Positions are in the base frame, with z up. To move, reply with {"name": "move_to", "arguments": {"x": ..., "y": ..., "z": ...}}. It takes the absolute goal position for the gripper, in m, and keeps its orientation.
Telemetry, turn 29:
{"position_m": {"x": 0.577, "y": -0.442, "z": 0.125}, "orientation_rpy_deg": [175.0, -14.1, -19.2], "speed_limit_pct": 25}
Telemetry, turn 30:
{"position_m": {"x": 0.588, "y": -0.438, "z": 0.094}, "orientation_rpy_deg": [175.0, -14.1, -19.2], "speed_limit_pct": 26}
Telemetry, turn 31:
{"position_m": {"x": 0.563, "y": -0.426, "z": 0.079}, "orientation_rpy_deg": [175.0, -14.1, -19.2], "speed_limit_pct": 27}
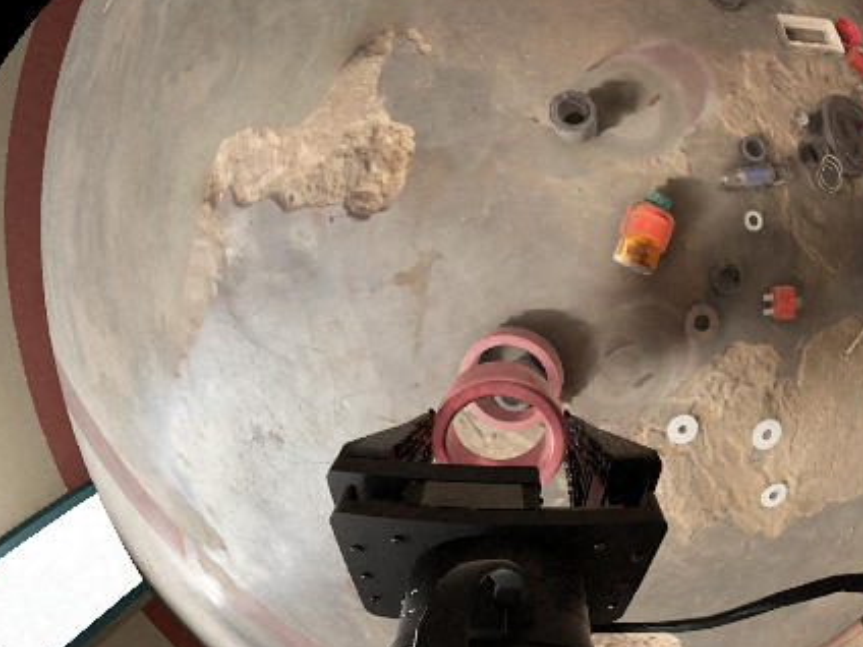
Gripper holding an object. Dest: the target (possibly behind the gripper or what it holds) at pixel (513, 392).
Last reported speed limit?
27%

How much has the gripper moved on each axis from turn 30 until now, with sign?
{"x": -0.025, "y": 0.012, "z": -0.015}
